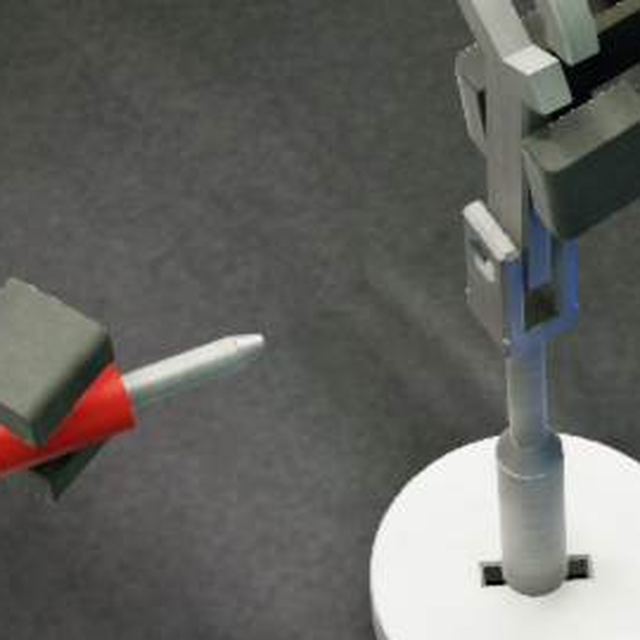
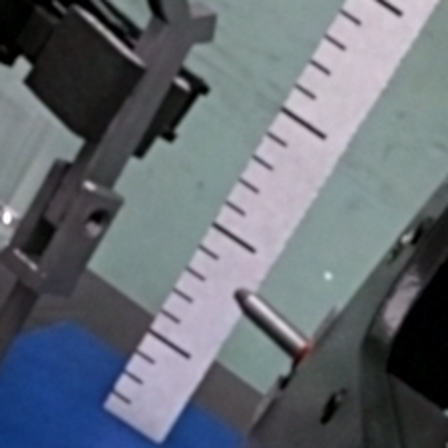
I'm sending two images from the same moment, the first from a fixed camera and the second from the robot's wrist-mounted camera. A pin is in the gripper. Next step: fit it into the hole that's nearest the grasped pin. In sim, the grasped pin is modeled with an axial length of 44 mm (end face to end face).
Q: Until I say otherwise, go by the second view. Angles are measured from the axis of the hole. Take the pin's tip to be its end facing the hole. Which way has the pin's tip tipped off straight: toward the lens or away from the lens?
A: Away from the lens, by 8°.
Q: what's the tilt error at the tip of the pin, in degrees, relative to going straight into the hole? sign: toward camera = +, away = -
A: -8°
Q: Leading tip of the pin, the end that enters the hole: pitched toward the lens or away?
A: Away
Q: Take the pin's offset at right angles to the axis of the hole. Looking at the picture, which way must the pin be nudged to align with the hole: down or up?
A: Down
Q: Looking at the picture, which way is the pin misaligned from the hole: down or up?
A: Up
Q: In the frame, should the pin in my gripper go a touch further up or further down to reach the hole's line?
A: down
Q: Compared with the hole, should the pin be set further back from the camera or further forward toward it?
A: Further back
